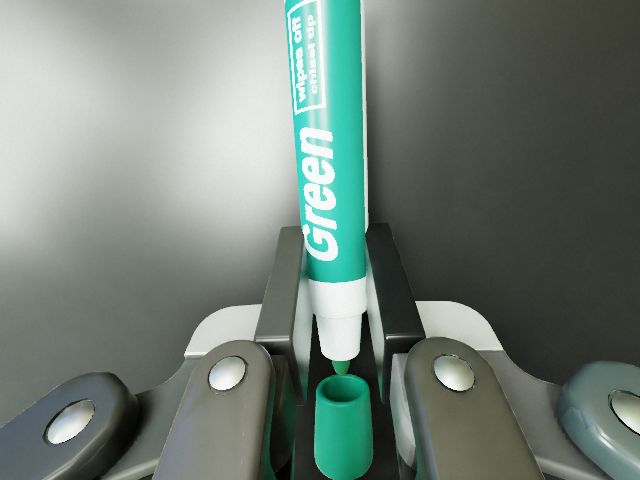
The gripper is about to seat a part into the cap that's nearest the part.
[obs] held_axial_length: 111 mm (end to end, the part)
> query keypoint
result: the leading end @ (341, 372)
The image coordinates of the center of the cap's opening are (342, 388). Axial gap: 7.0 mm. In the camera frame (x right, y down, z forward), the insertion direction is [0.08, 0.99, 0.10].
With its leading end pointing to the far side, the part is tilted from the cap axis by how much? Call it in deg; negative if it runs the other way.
5.3
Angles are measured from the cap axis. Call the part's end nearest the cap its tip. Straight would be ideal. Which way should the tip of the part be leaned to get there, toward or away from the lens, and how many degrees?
Toward the lens, 5.3°
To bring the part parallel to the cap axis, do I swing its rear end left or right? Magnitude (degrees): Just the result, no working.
left, 1.2°
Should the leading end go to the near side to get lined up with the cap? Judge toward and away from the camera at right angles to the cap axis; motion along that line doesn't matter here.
no
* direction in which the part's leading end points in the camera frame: [0.06, 0.98, 0.19]
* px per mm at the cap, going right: 3.3
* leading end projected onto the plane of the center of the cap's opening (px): (343, 394)
